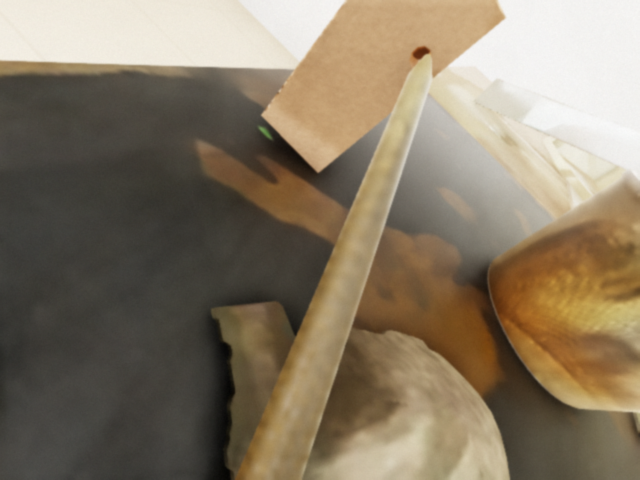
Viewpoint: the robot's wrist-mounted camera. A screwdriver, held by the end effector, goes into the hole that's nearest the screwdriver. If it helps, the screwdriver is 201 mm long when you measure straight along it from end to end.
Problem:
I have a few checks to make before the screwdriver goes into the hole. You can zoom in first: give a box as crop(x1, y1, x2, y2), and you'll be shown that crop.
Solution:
crop(360, 10, 510, 160)
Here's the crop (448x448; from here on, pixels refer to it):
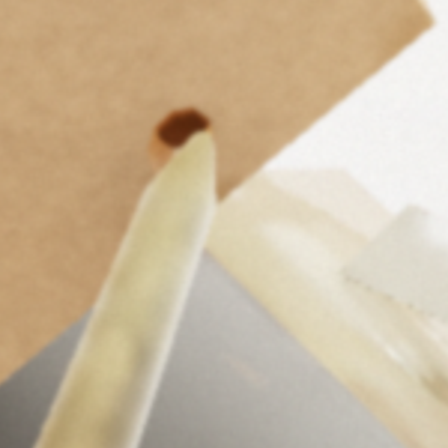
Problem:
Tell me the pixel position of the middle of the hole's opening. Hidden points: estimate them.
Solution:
[180, 146]
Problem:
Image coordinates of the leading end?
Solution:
[201, 143]
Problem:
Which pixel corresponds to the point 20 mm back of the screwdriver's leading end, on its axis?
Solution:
[157, 263]
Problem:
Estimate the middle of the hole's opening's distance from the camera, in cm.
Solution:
11.9 cm
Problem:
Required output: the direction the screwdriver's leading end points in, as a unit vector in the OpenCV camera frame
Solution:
[0.37, -0.80, 0.48]
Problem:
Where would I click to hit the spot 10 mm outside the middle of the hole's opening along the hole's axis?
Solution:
[177, 166]
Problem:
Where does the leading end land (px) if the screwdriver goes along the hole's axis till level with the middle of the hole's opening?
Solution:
[204, 82]
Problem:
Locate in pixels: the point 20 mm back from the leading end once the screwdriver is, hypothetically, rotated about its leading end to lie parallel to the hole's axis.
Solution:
[197, 207]
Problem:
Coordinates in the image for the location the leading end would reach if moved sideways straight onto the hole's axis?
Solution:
[170, 220]
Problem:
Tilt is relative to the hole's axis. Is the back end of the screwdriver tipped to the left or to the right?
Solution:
left
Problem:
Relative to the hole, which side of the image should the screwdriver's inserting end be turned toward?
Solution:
Left
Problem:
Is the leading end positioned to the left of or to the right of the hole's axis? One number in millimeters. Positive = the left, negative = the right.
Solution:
-1.0
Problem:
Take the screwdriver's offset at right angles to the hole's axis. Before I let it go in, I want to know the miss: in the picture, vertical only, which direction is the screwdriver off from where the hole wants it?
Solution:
Up
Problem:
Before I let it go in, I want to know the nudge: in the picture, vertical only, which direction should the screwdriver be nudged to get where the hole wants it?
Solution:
Down
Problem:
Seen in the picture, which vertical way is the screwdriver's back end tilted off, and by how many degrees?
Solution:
Down, 12°
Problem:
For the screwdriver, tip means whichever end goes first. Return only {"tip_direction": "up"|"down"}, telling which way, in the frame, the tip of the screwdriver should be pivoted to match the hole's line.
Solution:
{"tip_direction": "down"}
